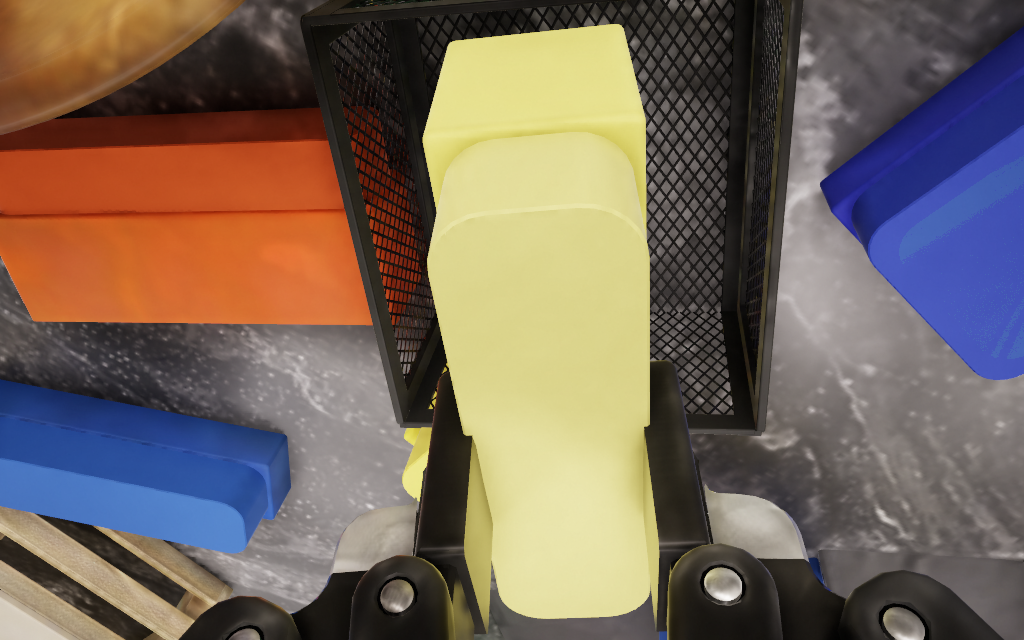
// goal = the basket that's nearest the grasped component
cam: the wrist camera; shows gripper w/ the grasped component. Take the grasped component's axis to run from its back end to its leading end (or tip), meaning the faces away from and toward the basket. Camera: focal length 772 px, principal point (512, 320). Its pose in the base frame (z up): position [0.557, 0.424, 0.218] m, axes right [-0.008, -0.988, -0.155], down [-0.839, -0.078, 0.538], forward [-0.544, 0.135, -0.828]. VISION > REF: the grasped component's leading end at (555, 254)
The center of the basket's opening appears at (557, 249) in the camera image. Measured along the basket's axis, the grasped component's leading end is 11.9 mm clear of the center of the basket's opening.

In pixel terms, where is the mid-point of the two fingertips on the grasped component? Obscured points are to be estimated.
(559, 402)

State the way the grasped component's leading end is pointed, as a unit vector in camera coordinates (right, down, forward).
[0.03, -0.63, 0.78]

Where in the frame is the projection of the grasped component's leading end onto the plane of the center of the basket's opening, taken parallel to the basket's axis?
(560, 230)

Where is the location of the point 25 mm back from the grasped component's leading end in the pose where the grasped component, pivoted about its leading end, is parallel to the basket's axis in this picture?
(540, 316)

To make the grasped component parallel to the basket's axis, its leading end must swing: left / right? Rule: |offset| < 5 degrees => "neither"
Right

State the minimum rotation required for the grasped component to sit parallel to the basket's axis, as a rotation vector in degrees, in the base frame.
[-7, 6, 0]

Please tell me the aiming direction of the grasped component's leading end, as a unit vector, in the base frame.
[0.10, 0.12, -0.99]

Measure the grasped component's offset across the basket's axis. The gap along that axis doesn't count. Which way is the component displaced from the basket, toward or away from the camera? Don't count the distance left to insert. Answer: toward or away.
toward

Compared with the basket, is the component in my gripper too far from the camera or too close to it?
It's too close to the camera.

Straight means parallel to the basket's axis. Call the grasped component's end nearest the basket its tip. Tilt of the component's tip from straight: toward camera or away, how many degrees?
Toward, 4.6°

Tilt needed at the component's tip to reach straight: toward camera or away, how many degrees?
Away, 4.6°

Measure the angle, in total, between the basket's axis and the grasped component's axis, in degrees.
9.2
